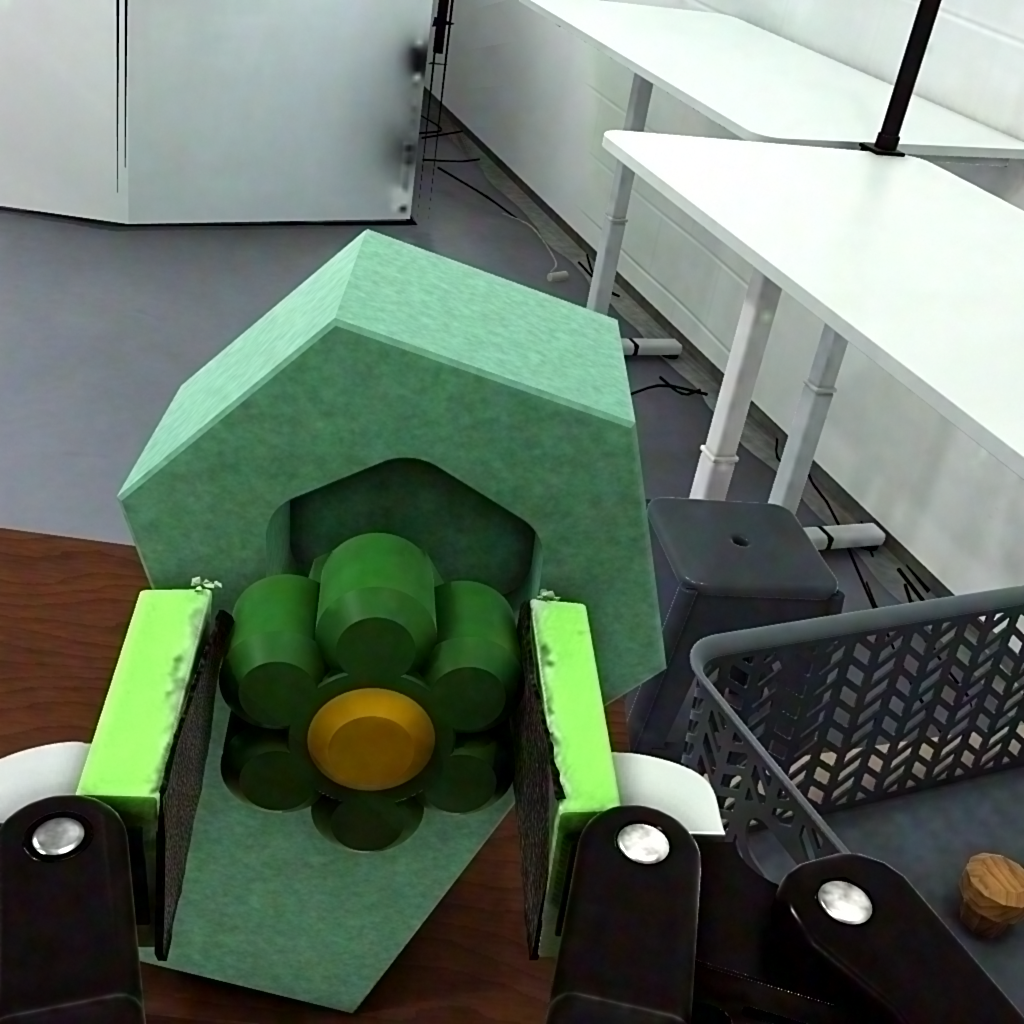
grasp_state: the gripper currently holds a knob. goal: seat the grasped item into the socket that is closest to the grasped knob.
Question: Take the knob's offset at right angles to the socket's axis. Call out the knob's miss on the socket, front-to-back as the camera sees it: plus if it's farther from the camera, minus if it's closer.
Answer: +0.9 mm
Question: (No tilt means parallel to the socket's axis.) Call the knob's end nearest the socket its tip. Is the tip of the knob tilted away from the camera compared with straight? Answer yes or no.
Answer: yes
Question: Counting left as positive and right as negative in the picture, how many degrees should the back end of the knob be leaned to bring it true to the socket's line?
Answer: 5°
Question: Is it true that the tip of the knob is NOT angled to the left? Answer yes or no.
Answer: no
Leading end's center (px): [375, 600]
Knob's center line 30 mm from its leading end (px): [371, 730]
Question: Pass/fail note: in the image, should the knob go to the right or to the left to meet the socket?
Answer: To the right
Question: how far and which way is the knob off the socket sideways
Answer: 3.6 mm left
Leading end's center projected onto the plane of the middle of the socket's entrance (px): [377, 589]
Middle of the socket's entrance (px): [402, 588]
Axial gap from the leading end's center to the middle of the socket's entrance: 2.8 mm
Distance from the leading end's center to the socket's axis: 3.7 mm
